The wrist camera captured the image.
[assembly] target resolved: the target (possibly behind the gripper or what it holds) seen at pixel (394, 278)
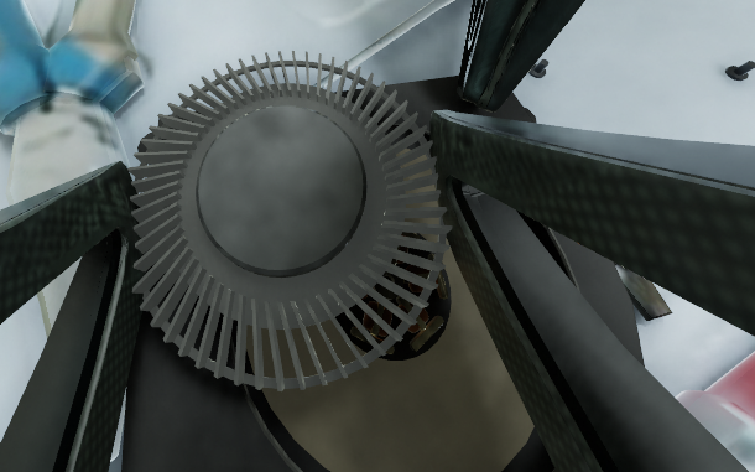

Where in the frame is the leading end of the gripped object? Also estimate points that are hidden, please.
x=282, y=187

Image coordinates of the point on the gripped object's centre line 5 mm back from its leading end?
x=279, y=178

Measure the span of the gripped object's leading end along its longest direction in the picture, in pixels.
326 px

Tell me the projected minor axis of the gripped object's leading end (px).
314 px

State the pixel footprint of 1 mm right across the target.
5.7

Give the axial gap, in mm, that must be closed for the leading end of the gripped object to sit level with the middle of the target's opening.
Unclear from nearly end-on: roughly 0 to 10 mm. A look from the side would help.

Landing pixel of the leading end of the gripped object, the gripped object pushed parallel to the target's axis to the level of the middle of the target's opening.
x=284, y=196

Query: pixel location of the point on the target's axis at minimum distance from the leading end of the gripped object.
x=400, y=274

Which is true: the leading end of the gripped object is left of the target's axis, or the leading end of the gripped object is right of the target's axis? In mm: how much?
left, 20 mm

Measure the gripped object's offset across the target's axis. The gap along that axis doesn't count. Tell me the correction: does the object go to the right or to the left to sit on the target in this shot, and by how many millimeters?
To the right, 20 millimeters

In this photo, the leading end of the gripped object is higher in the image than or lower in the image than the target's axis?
higher

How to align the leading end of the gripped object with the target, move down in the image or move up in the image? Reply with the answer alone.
down

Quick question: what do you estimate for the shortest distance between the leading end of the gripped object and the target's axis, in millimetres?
25 mm
